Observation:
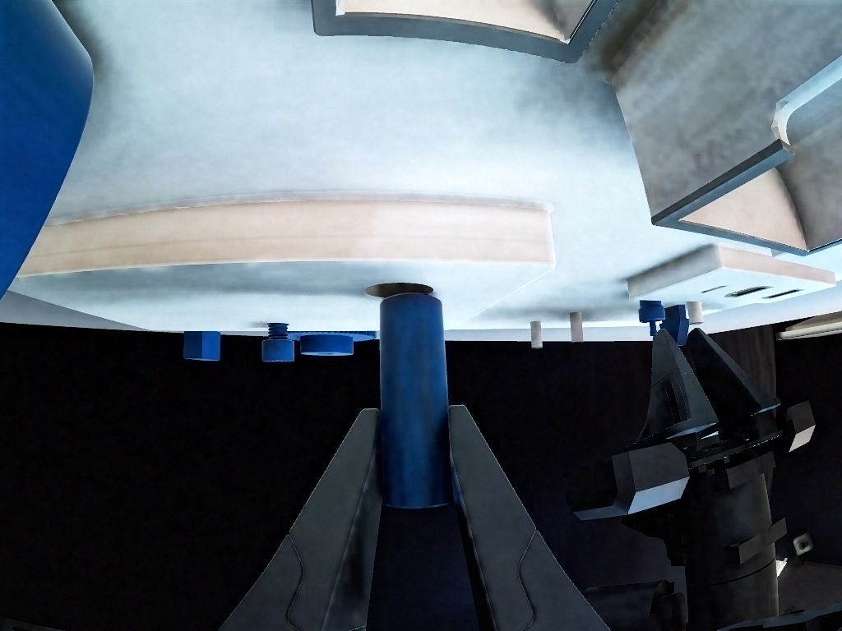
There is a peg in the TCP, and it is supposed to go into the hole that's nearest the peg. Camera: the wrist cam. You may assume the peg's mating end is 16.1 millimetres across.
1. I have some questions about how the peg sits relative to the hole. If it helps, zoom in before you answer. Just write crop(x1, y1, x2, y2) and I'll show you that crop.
crop(280, 220, 580, 520)
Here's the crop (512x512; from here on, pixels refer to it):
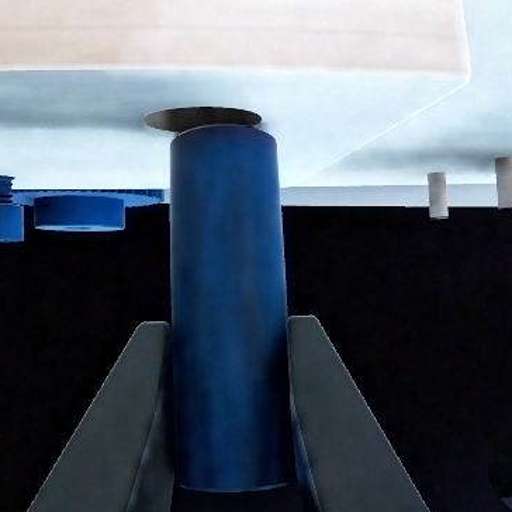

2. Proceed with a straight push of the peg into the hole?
Not yet. Tilt the peg's back end 11° to the far side, pivoting on its leading end. Shift the peg 3.0 mm left and 5.0 mm to the near side. Then push it straight in.

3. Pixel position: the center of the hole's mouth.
[202, 121]

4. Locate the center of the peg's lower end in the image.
[223, 143]

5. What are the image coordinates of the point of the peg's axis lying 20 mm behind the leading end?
[227, 275]

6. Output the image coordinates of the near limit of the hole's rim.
[200, 107]

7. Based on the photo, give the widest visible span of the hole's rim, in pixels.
117

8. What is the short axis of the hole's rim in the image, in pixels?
26

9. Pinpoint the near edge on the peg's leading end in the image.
[223, 122]

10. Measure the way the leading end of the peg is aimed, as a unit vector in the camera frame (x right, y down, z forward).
[-0.04, -0.94, 0.34]

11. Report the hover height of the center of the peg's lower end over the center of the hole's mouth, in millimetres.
2.4

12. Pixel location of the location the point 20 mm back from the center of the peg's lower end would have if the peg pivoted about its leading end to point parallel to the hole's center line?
[226, 277]

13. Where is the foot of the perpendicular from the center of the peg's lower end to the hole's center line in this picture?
[202, 137]

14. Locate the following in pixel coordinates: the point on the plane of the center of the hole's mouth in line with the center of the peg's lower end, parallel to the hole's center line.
[222, 128]
